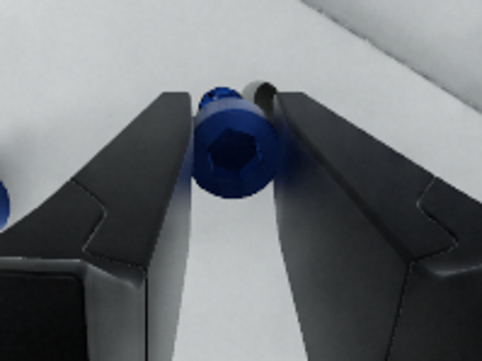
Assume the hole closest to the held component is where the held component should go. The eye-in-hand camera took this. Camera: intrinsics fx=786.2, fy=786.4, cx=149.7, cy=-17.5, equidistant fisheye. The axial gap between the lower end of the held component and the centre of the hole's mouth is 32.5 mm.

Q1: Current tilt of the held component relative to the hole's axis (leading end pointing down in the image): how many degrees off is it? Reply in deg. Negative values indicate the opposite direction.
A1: -9.6

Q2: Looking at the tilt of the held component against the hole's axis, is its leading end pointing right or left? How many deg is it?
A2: 18.4 degrees left

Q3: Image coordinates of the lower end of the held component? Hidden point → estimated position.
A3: (221, 109)

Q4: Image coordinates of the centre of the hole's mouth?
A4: (259, 102)

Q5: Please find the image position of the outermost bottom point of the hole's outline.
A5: (259, 123)

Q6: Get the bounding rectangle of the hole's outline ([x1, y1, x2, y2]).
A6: [238, 80, 280, 123]

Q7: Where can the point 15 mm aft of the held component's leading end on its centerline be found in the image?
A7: (227, 130)

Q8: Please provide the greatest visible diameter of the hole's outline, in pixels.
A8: 43

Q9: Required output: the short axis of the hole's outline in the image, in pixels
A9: 42

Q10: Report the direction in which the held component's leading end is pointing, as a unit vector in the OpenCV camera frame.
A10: [0.03, -0.06, 1.00]

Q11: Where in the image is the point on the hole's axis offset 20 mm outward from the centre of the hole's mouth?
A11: (236, 106)

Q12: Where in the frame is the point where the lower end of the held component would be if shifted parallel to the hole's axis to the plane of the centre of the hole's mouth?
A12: (261, 102)
